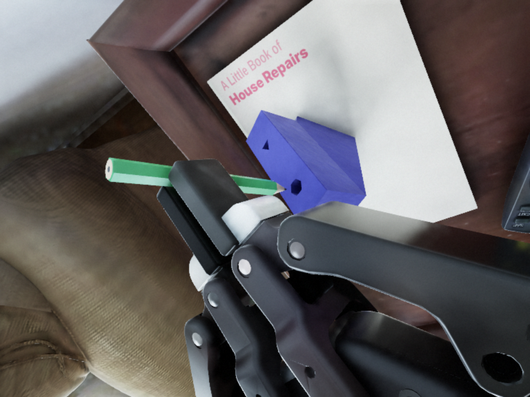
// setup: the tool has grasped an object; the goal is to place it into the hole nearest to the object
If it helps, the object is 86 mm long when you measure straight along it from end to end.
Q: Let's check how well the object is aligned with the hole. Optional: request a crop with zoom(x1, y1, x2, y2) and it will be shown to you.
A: zoom(230, 150, 330, 250)
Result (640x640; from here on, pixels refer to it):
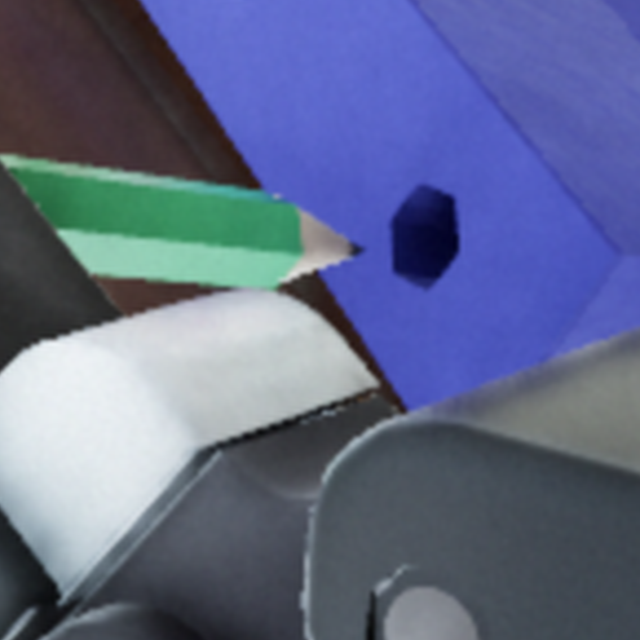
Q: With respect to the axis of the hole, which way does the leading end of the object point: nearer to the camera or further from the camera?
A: Further
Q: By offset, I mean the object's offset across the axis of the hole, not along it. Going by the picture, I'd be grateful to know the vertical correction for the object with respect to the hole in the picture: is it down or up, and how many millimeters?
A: Up, 1.8 mm
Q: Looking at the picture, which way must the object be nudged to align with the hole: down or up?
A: Up
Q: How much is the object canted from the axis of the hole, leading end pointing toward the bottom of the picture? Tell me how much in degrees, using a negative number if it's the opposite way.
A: 0
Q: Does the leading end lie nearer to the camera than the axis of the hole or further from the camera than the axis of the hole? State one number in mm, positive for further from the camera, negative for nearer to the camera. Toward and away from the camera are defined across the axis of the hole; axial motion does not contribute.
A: 5.7
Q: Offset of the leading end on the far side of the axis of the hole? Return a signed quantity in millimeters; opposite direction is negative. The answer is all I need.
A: 5.7
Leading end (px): [362, 250]
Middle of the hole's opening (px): [424, 236]
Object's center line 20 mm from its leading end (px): [188, 231]
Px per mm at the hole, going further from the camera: 8.3
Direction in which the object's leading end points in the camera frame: [0.70, 0.05, 0.71]
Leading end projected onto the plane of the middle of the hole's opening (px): [375, 252]
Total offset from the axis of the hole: 6.0 mm
